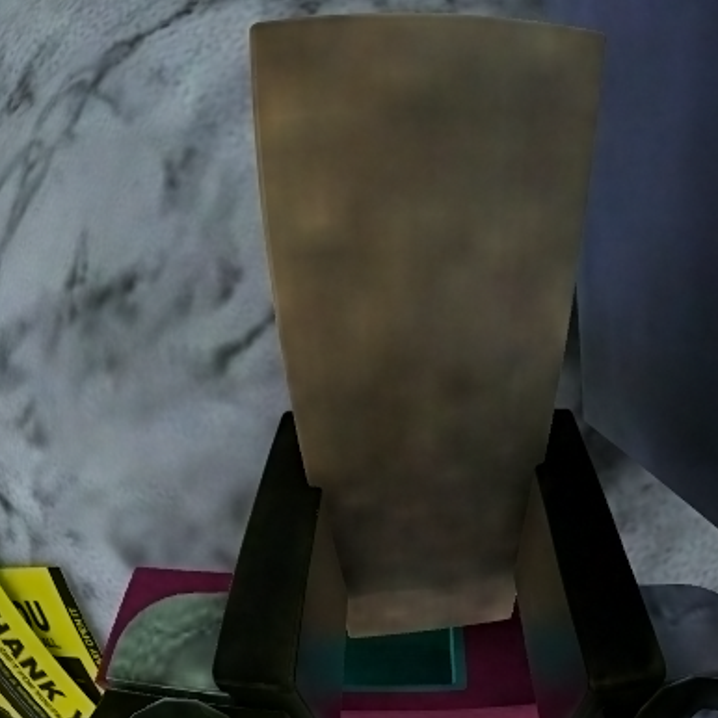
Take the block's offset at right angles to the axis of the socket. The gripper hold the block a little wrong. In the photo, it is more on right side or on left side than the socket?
Right side
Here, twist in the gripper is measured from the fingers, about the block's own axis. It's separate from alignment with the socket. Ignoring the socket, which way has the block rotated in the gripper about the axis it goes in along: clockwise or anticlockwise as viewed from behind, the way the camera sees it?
anticlockwise
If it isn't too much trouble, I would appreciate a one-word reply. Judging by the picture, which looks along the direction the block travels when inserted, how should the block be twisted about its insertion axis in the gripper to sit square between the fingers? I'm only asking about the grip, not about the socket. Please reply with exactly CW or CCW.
CW
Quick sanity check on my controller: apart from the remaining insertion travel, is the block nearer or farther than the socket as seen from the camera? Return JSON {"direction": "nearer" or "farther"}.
{"direction": "farther"}
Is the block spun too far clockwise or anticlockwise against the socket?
anticlockwise
